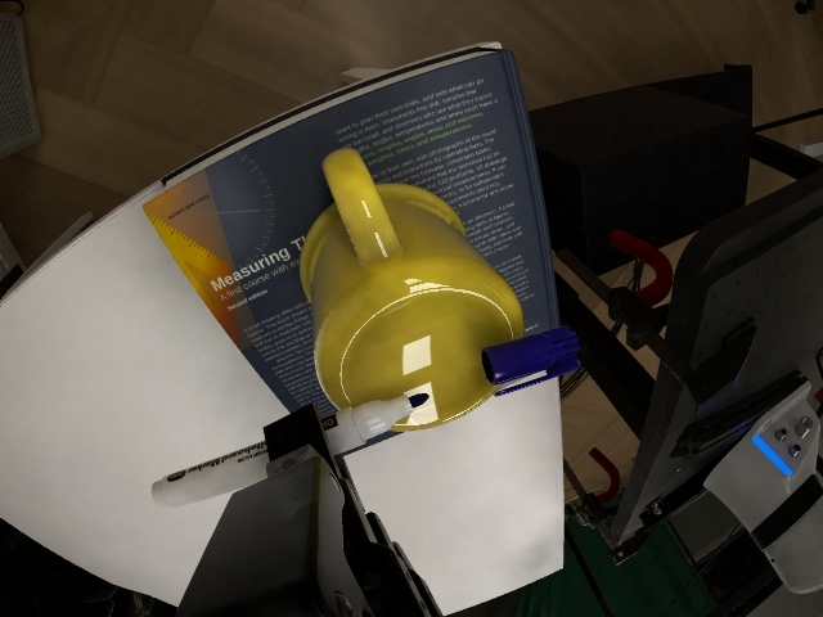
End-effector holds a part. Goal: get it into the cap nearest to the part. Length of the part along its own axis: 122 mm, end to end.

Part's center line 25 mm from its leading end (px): (366, 421)
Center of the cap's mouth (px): (487, 366)
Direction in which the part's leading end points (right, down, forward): [0.92, -0.38, 0.10]
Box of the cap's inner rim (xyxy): [481, 350, 493, 383]
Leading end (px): (429, 395)

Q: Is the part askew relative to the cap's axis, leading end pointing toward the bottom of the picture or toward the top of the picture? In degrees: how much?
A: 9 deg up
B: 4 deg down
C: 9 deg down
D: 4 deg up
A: A

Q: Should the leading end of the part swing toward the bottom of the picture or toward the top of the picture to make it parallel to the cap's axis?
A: Down
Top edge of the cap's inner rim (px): (483, 350)
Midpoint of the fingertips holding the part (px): (300, 432)

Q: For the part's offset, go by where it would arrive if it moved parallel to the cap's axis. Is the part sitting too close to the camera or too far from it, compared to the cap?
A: Too close

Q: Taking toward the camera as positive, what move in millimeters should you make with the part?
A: -3.5 mm
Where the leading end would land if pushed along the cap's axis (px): (493, 377)
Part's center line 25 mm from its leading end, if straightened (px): (363, 411)
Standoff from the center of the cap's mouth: 25.3 mm
